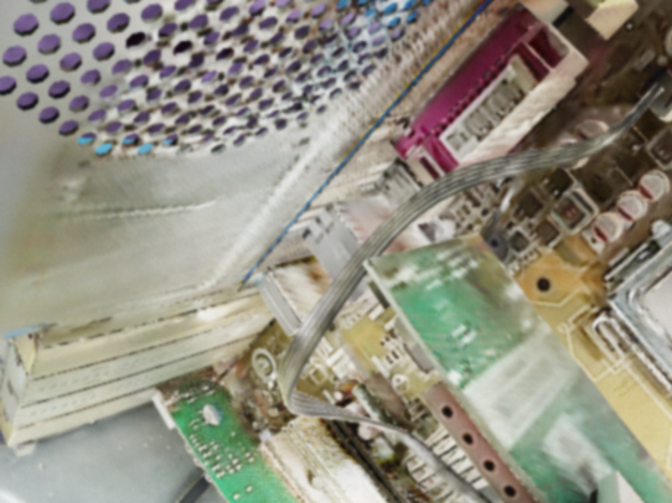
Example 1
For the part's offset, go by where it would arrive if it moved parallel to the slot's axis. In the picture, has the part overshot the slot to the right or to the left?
It has overshot to the right.

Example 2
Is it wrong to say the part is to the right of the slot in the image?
No

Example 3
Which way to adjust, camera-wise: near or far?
Near.

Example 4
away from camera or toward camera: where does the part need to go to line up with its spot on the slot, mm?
toward camera, 16 mm

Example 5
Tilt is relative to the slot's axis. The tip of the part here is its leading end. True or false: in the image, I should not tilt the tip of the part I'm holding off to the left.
False

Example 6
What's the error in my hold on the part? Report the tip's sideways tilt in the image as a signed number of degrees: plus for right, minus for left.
3.2°
